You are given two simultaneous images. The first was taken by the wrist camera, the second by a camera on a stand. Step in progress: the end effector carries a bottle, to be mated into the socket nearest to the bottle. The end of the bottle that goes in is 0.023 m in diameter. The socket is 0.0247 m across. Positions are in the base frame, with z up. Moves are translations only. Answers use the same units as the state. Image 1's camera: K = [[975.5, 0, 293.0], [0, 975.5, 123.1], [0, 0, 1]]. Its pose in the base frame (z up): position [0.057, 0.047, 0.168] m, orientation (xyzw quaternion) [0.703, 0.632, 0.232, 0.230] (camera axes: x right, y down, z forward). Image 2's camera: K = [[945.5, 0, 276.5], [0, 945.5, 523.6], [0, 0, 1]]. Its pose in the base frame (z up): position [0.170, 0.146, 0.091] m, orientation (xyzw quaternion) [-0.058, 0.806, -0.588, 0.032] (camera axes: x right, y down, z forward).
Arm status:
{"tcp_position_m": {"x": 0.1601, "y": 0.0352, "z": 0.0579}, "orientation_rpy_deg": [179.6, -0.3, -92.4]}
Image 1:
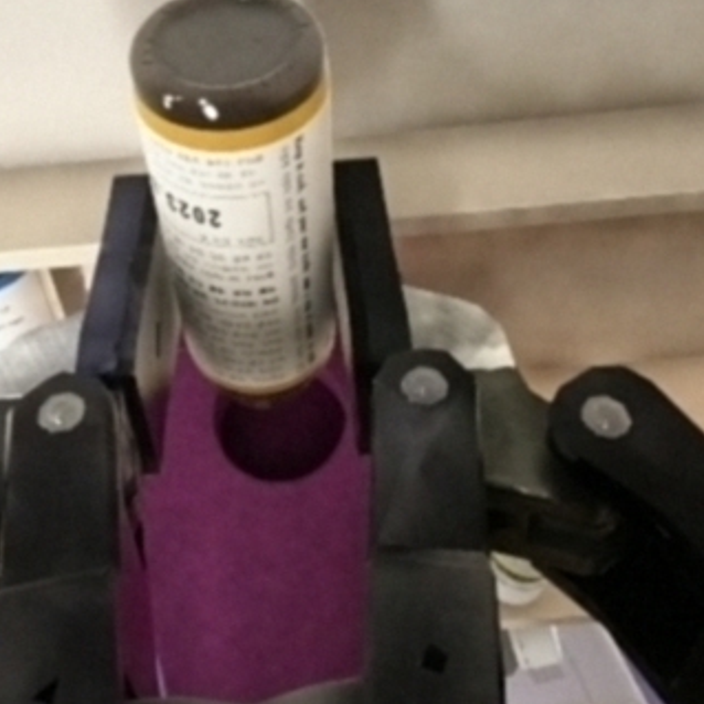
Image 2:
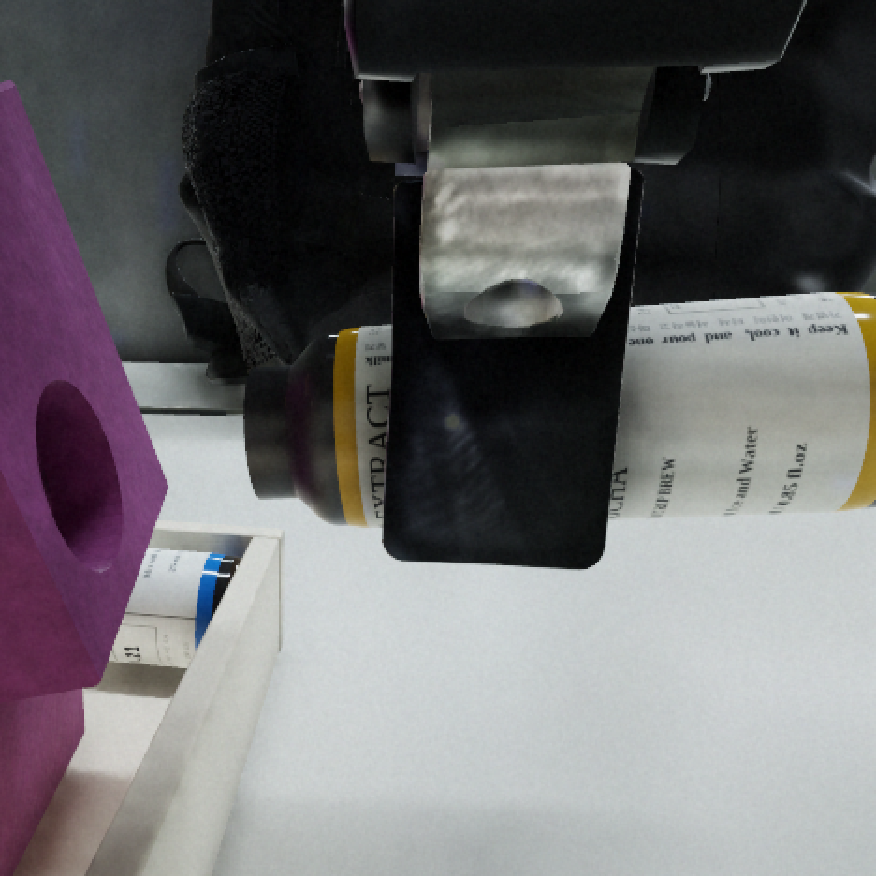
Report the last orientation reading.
[179.6, -0.3, -92.4]

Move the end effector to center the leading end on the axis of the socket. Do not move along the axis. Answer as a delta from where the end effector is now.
{"x": 0.0000, "y": 0.0001, "z": -0.0002}
